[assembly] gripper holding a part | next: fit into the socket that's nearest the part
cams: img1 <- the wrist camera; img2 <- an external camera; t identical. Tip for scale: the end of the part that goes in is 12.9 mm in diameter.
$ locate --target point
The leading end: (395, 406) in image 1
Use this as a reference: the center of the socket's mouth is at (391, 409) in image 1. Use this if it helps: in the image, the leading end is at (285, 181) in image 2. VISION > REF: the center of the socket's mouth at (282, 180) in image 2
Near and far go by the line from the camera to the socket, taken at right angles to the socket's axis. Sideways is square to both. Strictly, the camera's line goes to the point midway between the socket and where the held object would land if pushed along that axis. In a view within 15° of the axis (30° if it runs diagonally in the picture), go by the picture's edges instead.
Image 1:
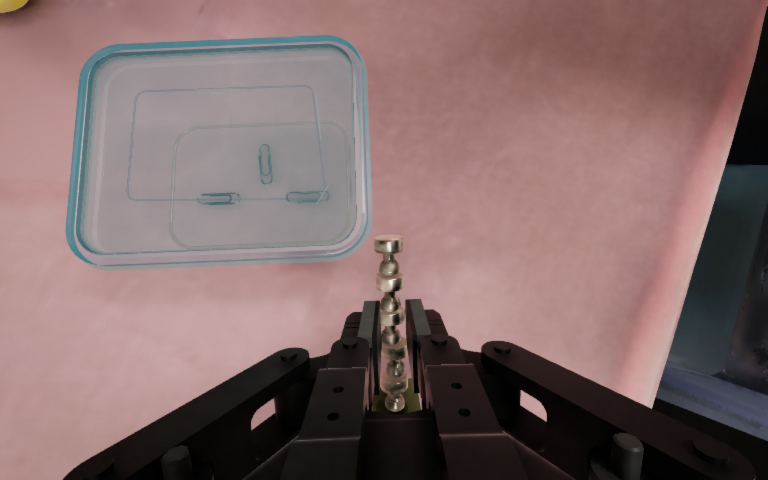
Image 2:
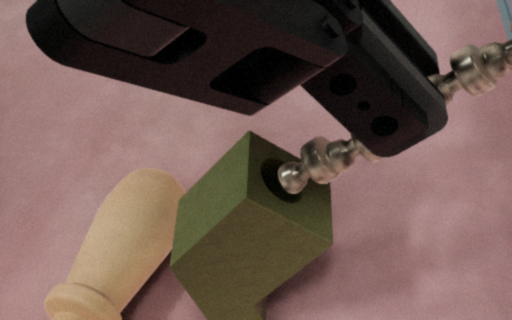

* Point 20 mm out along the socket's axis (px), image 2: (326, 140)
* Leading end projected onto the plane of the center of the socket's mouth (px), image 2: (282, 184)
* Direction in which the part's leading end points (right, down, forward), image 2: [-0.74, 0.46, 0.49]
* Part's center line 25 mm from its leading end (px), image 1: (393, 358)
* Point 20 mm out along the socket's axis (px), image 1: (390, 377)

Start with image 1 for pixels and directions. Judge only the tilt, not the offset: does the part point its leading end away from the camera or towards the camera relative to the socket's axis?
Towards
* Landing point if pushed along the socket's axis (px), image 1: (395, 409)
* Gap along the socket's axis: 1.5 mm

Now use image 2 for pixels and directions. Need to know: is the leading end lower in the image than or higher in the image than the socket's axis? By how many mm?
0.9 mm lower

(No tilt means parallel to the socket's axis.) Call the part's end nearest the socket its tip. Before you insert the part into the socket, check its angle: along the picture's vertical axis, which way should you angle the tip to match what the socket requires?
Down

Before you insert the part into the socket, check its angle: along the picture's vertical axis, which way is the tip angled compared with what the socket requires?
Up
